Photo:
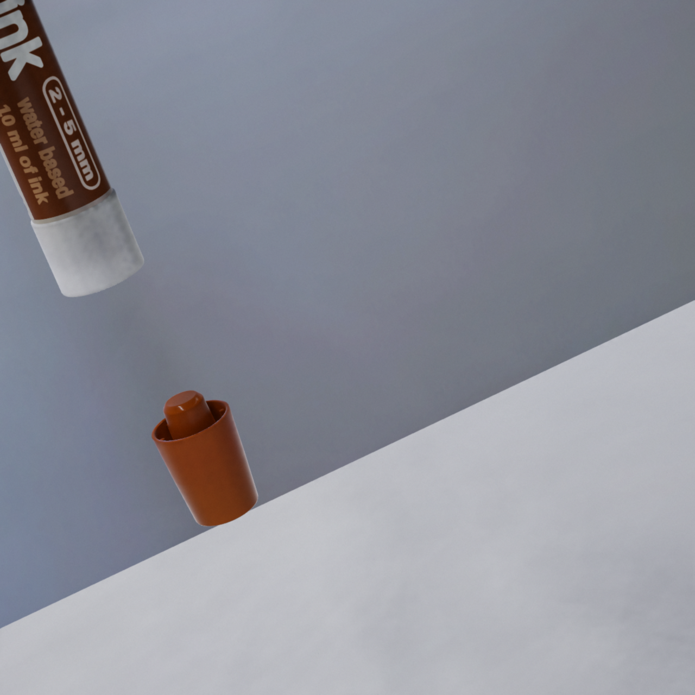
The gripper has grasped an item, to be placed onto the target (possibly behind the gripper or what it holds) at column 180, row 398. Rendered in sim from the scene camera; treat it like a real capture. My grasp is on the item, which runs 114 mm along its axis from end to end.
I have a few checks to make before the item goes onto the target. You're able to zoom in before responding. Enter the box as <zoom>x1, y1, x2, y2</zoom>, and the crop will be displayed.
<zoom>0, 140, 400, 540</zoom>
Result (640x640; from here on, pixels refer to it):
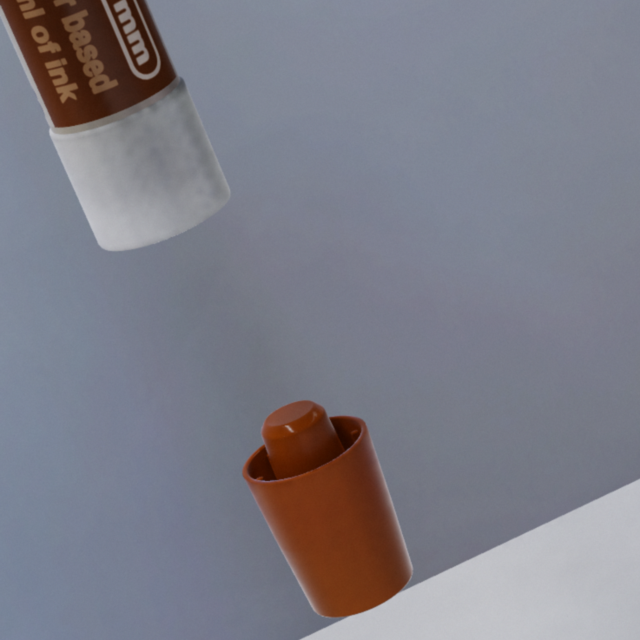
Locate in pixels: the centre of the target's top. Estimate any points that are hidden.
x=289, y=413
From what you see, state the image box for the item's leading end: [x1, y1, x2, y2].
[99, 187, 231, 252]
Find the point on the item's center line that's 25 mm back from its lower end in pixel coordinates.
x=87, y=39
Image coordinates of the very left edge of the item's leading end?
x=99, y=246
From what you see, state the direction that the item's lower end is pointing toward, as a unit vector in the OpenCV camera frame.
[0.32, 0.87, 0.37]
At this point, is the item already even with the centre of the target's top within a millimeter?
no
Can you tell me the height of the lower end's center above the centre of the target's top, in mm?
32.7 mm
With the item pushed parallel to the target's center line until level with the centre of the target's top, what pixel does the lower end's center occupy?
x=260, y=439
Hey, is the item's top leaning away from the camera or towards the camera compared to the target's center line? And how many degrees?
towards, 1 degree
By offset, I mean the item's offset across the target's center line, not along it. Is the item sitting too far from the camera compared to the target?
No
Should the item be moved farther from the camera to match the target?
Yes
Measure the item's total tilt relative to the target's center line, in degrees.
1 degree
